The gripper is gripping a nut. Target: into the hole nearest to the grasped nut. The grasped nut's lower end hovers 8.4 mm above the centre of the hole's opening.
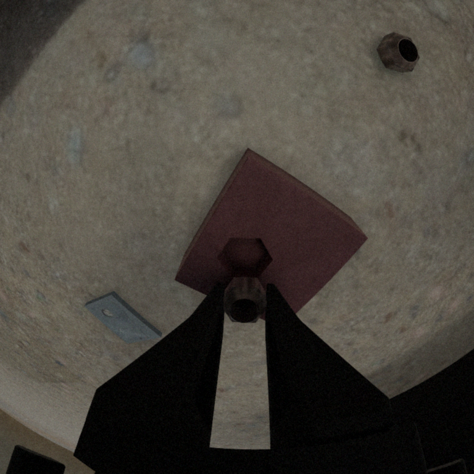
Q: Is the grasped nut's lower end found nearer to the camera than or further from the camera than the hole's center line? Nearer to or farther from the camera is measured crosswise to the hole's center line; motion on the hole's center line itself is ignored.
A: Further

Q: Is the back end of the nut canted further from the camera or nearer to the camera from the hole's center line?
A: Nearer

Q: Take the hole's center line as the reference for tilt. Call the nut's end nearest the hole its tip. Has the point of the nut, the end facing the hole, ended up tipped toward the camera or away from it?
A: Away from it

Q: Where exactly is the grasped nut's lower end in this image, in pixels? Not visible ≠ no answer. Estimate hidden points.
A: [244, 293]

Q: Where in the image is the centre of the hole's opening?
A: [245, 258]

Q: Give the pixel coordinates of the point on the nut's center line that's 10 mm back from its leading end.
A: [244, 304]

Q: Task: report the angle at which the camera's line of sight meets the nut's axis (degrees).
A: 30

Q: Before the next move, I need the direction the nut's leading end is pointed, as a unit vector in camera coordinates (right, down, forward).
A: [0.04, -0.29, 0.96]

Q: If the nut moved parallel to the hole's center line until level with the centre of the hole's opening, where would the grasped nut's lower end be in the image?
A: [245, 282]

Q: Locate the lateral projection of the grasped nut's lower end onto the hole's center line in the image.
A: [244, 269]
